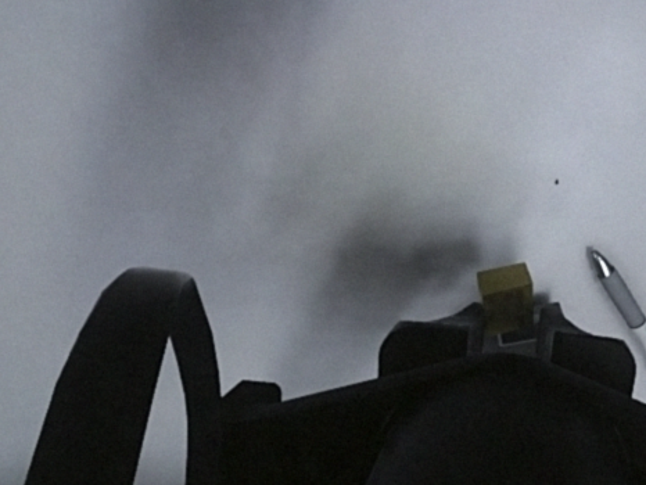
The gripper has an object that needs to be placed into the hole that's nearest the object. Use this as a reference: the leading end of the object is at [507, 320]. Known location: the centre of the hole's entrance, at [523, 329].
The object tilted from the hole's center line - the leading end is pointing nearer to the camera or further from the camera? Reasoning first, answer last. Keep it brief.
Leading end at [507, 320]
30 mm back along its center line: [504, 280]
If it were straight, that would be at [504, 272]
The difference has a component of 7.9 px nearer to the camera
At about 1.61 px/mm, that's 7.9 / 1.61 = 4.9 mm
Its back end leans asin(4.9 / 30) = 9° that way, so its leading end points further from the camera
So: Further

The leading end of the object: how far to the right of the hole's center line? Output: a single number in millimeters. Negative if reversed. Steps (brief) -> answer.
Leading end at [507, 320], hole at [523, 329]
Gap along the axis ≈ 17.9 mm
Pushed straight in, it lands at [509, 345]
Its miss has a component of 14.7 px to the left
Scale that way ≈ 2.0 px/mm
Offset = 14.7 / 2.0 = 7.4 mm
So: -7.4

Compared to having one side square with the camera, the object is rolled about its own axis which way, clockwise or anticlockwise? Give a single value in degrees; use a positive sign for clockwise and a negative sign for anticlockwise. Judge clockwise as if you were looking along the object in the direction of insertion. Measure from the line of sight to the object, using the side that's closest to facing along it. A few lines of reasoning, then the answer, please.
Across its leading end, its midline runs from [485, 326] to [530, 315]
Square to the camera, that would run from [484, 322] to [530, 319]
So it's rolled about 11° anticlockwise
So: -11

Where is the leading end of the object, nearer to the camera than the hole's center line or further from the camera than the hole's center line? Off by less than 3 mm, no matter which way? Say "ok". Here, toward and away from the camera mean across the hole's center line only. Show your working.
Leading end at [507, 320], hole at [523, 329]
Gap along the axis ≈ 17.9 mm
Pushed straight in, it lands at [509, 345]
Its miss has a component of 16.0 px nearer to the camera
Scale that way ≈ 1.57 px/mm
Offset = 16.0 / 1.57 = 10.2 mm
So: Nearer

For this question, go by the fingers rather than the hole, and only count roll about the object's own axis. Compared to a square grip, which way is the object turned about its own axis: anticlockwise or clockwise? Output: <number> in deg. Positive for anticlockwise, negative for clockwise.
18

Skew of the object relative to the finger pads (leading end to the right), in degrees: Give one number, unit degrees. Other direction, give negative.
5

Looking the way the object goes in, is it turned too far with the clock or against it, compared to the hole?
Against it

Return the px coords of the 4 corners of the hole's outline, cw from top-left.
[497, 321], [542, 314], [550, 336], [502, 344]

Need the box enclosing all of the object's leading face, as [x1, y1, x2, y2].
[482, 304, 533, 337]
